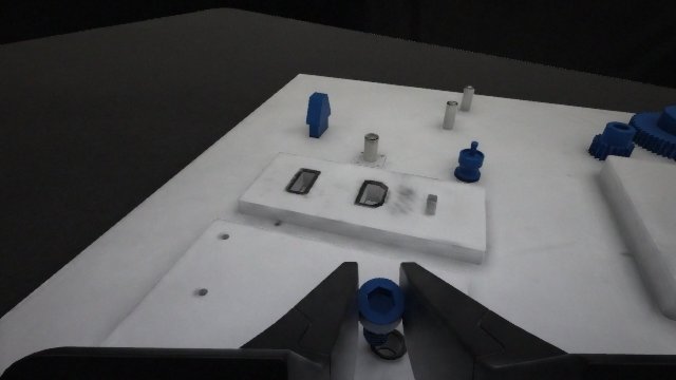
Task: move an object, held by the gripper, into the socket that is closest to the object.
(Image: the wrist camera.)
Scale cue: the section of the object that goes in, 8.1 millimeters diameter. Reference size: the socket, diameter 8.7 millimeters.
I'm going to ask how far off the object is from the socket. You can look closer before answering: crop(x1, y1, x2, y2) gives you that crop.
crop(280, 210, 440, 370)
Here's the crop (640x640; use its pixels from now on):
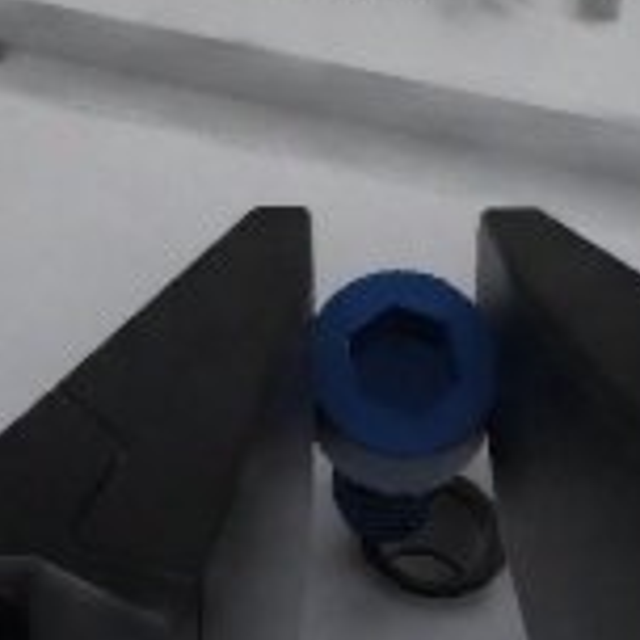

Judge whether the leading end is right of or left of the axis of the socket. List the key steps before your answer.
Leading end at (383, 490), socket at (430, 531)
Gap along the axis ≈ 4.4 mm
Pushed straight in, it lands at (379, 523)
Its miss has a component of 52.3 px left
Scale that way ≈ 12.6 px/mm
Offset = 52.3 / 12.6 = 4.2 mm
So: left

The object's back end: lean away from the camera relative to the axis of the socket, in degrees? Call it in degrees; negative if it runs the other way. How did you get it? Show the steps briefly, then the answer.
If it were straight, the object would be seen about 36° from end-on
It's seen about 17° from end-on
Its back end leans 36 - 17 = 19° toward the camera, so its leading end points away from the camera
So: -19

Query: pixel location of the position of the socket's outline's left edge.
(376, 520)

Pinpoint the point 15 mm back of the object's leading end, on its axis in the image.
(392, 426)

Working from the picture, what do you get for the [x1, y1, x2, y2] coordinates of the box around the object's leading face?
[331, 438, 434, 543]

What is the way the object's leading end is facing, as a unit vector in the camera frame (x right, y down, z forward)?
[0.03, 0.60, 0.80]
